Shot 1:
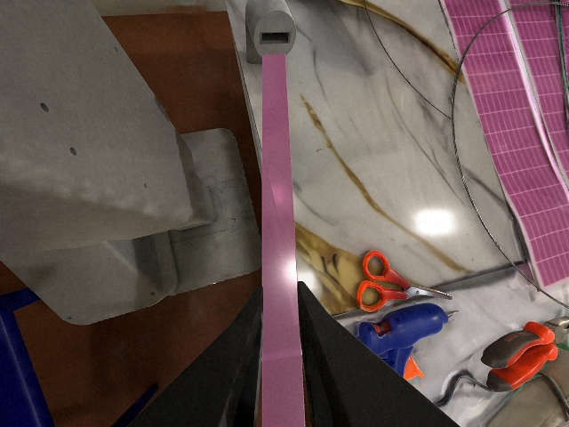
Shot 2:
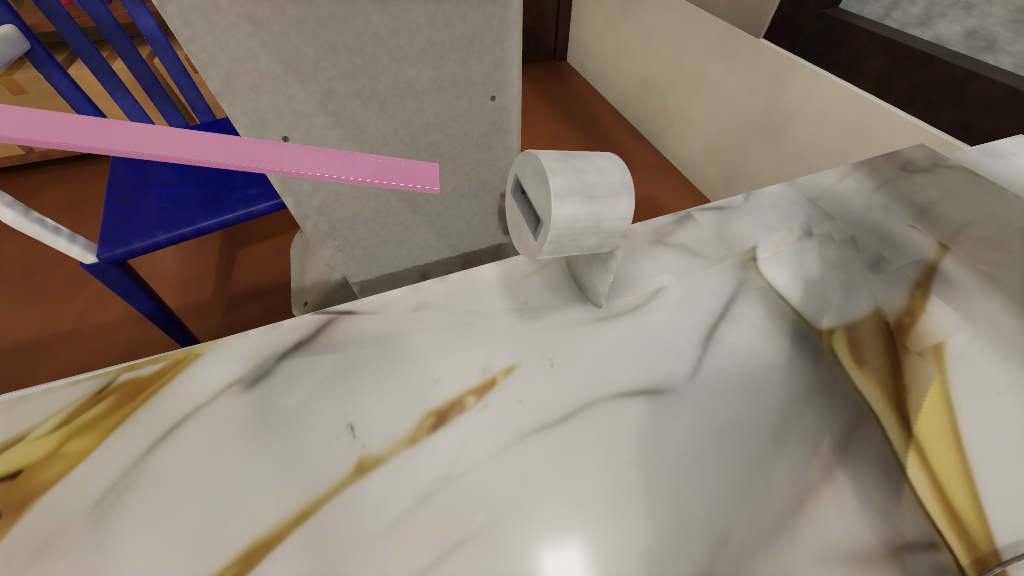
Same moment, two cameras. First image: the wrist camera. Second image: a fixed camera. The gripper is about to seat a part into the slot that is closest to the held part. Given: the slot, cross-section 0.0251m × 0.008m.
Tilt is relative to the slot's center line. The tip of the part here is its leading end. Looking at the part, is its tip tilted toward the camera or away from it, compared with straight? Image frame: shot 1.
away

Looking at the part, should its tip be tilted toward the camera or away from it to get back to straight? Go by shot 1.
toward

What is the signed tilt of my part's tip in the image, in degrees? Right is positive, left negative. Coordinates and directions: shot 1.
12°

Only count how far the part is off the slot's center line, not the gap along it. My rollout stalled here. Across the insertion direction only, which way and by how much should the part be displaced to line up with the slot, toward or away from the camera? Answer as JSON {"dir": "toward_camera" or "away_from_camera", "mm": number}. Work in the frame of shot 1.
{"dir": "away_from_camera", "mm": 9.6}

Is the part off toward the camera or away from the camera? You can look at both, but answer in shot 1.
toward the camera

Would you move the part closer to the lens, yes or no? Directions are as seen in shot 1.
No

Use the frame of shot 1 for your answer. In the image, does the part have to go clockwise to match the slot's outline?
Yes.

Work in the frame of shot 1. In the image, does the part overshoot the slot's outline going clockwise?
No.

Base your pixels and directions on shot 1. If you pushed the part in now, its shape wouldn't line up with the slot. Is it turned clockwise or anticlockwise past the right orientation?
It's turned anticlockwise past it.

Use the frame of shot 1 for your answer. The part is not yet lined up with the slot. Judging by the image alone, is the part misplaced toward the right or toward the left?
Toward the left

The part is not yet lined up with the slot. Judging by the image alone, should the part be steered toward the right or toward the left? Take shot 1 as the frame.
Toward the right
